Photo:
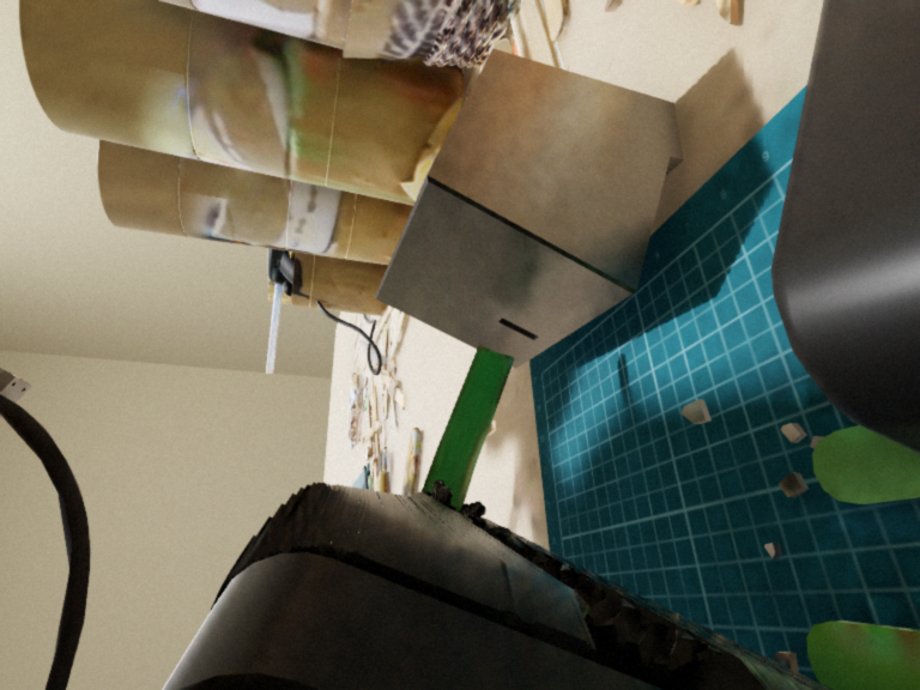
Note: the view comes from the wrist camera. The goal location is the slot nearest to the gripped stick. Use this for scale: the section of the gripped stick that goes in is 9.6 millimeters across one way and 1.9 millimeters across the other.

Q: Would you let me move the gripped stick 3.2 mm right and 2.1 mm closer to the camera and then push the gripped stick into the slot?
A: Not yet. Roll the gripped stick 11 deg clockwise, as seen from its tail end. Then make that move, and guide it straight in.
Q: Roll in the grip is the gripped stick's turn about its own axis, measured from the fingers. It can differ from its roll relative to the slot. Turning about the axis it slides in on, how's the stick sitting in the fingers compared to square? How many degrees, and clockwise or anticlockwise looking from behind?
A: 9 degrees anticlockwise
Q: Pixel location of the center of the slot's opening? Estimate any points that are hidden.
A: [518, 329]
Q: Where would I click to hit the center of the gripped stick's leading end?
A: [496, 351]
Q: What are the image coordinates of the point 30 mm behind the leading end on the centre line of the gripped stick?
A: [453, 466]
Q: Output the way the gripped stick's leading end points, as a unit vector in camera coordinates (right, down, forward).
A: [0.35, -0.85, 0.40]
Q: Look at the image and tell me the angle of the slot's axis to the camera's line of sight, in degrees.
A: 62 deg
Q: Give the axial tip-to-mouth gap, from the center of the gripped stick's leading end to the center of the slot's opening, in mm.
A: 6.8 mm
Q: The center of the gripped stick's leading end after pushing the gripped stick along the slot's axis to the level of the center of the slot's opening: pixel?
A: [505, 328]
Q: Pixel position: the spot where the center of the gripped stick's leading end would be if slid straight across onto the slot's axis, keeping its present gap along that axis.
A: [510, 352]
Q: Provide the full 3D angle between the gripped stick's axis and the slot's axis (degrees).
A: 1 deg
